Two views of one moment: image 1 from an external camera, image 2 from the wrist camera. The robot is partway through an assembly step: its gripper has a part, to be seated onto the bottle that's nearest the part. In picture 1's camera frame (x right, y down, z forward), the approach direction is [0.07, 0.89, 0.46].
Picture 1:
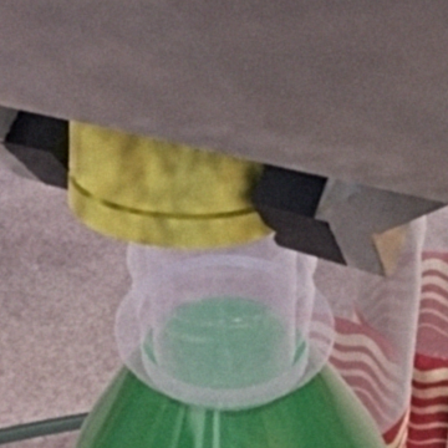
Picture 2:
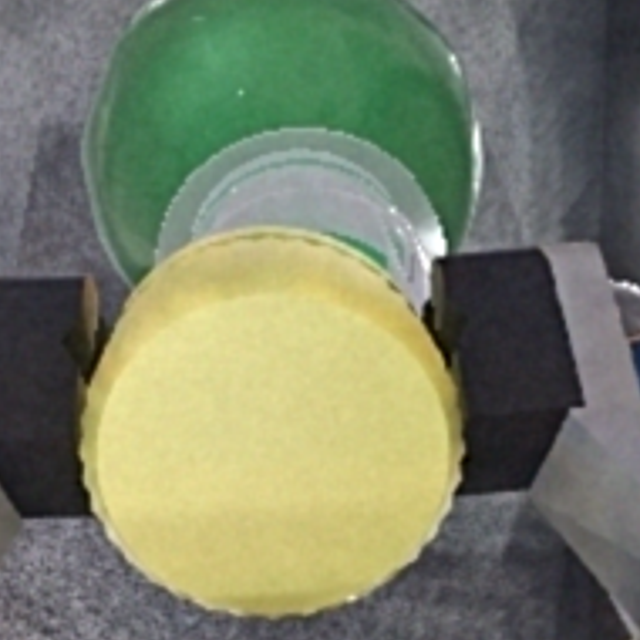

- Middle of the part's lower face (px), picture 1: [180, 198]
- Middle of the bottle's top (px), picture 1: [219, 224]
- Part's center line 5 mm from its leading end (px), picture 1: [181, 165]
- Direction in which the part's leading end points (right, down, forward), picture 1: [-0.02, 0.95, 0.32]
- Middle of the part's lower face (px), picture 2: [268, 387]
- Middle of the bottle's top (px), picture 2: [311, 335]
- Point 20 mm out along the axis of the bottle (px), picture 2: [328, 440]
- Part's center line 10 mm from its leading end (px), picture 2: [270, 423]
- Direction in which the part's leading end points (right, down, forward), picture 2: [-0.03, 0.00, 1.00]
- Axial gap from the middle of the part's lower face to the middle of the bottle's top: 4.7 mm
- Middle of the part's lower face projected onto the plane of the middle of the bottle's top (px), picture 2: [266, 365]
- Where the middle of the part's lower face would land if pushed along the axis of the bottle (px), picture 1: [181, 227]
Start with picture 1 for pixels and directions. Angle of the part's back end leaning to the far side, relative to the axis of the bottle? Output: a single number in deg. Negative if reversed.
9
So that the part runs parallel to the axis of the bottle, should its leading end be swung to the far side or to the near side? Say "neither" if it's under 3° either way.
Far side
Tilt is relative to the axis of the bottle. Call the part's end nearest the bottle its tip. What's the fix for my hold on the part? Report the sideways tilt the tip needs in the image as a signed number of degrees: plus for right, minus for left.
5°
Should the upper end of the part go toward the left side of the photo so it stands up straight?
Yes
